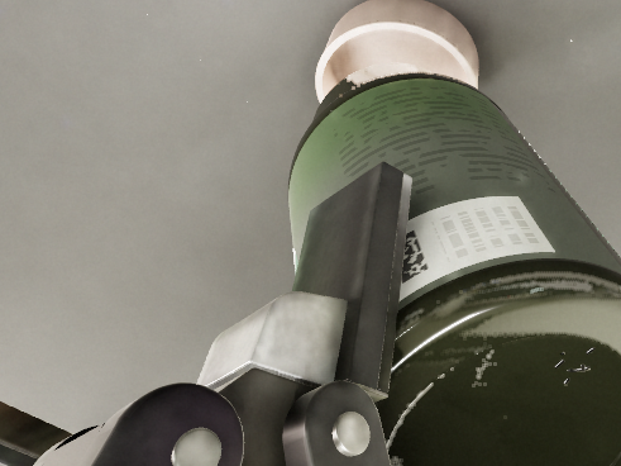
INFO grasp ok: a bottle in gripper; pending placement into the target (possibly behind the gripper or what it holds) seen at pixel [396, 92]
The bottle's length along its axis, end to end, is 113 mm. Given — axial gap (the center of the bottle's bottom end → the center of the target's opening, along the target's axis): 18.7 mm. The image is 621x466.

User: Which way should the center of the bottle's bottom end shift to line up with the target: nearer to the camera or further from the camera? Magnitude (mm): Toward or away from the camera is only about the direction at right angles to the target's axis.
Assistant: Nearer, 2.1 mm

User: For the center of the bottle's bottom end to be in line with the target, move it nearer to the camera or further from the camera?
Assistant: Nearer

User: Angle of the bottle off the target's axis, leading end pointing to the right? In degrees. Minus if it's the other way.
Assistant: -15

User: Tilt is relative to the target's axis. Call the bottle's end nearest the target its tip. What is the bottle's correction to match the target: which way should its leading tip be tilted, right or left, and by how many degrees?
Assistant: Right, 15 degrees

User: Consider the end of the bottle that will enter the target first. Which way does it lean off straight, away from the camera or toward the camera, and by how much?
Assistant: Away from the camera, 18°

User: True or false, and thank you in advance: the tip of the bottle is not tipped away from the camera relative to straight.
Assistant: False

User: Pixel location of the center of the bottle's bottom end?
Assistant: (389, 135)

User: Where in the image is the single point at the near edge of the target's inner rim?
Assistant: (408, 30)

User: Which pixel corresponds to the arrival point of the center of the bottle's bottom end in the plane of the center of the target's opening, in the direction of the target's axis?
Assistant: (396, 97)

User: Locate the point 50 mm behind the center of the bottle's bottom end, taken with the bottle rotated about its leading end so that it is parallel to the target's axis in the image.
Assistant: (362, 266)
